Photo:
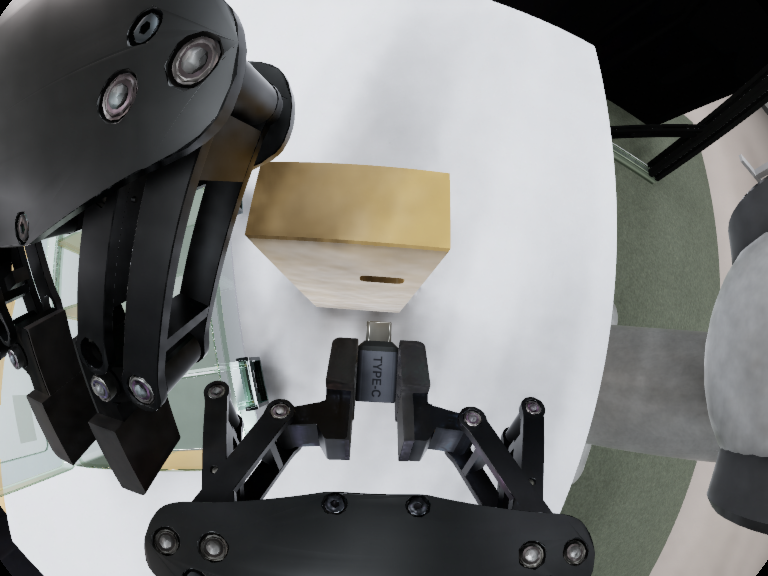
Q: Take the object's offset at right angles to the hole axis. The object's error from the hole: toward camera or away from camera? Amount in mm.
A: Away from camera, 2.2 mm.

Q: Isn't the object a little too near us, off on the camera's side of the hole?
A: No

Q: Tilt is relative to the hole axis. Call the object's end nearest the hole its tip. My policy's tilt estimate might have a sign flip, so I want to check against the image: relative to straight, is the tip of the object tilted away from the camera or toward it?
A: The tip is tilted away from the camera.

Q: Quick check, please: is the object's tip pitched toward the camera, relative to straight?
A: No
